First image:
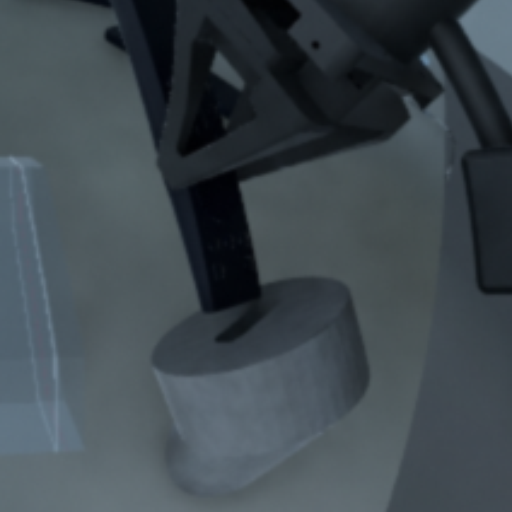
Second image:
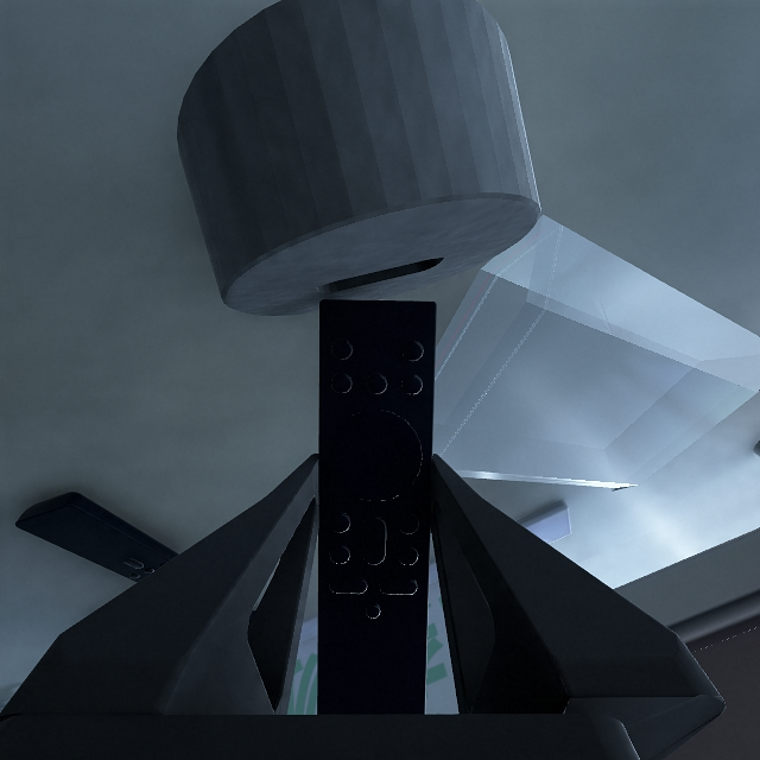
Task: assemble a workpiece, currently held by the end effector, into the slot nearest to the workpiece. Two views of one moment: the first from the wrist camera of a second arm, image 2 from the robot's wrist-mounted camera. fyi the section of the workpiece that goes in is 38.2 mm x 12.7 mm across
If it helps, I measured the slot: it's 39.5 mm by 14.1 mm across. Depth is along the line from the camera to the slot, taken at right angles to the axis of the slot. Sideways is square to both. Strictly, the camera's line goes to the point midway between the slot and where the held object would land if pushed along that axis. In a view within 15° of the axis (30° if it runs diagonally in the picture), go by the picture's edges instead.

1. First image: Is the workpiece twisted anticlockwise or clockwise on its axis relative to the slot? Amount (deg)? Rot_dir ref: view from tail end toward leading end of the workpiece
anticlockwise, 6°

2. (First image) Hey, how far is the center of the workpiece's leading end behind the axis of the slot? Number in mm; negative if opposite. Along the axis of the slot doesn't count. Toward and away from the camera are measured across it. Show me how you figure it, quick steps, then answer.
The first image: leading end at (232, 306), slot at (248, 320)
The second image: leading end at (378, 302), slot at (379, 276)
Let g be the gap along the axis, d the offset away from the first image's camera, and s the offset to the right in the first image
s ≈ -4.6 mm
In the first image it looks 8.1 mm out along the axis: 0.95 g + 0.32 d = 8.1
In the second image it looks -2.6 mm across the axis (right is positive): -0.82 d - 0.57 s = -2.6
Solving: g = 6.4 mm, d = 6.4 mm
So: 6.4

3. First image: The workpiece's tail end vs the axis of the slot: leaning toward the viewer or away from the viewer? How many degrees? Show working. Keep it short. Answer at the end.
If it were straight, the workpiece would be seen about 73° from end-on
It's seen about 85° from end-on
Its tail end leans 85 - 73 = 12° away from the viewer, so its leading end points toward the viewer
So: away, 12°

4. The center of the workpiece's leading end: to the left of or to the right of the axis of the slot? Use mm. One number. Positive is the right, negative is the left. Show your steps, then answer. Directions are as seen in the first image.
Leading end at (232, 306), slot at (248, 320)
Gap along the axis ≈ 6.4 mm
Pushed straight in, it lands at (236, 319)
Its miss has a component of 10.4 px to the left
Scale that way ≈ 2.28 px/mm
Offset = 10.4 / 2.28 = 4.6 mm
So: -4.6

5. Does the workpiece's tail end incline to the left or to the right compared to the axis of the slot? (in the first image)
right

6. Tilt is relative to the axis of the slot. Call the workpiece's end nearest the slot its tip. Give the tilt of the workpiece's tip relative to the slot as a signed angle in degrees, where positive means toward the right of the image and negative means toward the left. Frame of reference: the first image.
-10°
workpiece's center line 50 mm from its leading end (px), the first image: (207, 191)
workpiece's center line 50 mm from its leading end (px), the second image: (375, 447)
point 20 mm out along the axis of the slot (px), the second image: (395, 339)
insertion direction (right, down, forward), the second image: [-0.25, -0.97, -0.09]
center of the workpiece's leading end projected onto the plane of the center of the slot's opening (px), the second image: (373, 283)

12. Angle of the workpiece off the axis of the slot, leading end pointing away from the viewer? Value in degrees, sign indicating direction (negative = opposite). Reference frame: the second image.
1
